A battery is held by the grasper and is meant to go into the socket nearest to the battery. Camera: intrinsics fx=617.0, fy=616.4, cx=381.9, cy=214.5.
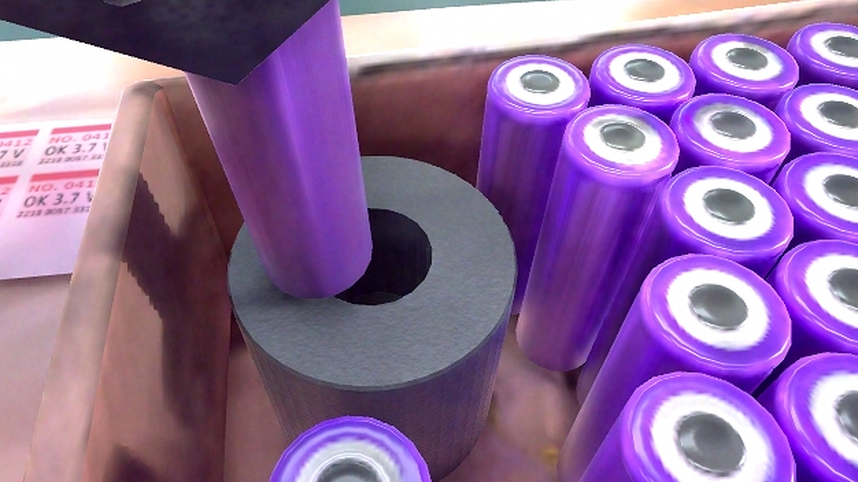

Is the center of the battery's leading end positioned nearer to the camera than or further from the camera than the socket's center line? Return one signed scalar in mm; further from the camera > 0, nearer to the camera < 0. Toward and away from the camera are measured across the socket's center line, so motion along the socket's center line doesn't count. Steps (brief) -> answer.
Leading end at (318, 254), socket at (371, 253)
Gap along the axis ≈ 2.2 mm
Pushed straight in, it lands at (320, 262)
Its miss has a component of 1.3 px nearer to the camera
Scale that way ≈ 4.71 px/mm
Offset = 1.3 / 4.71 = 0.3 mm
=> -0.3

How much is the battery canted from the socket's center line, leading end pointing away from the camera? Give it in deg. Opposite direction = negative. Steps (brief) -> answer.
Leading end at (318, 254)
30 mm back along its center line: (283, 123)
If it were straight, that would be at (291, 112)
The difference has a component of 9.1 px nearer to the camera
At about 5.02 px/mm, that's 9.1 / 5.02 = 1.8 mm
Its rear end leans asin(1.8 / 30) = 3° that way, so its leading end points further from the camera
=> 3
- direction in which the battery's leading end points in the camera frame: [0.07, 0.60, 0.79]
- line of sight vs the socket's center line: 38°
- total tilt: 4°
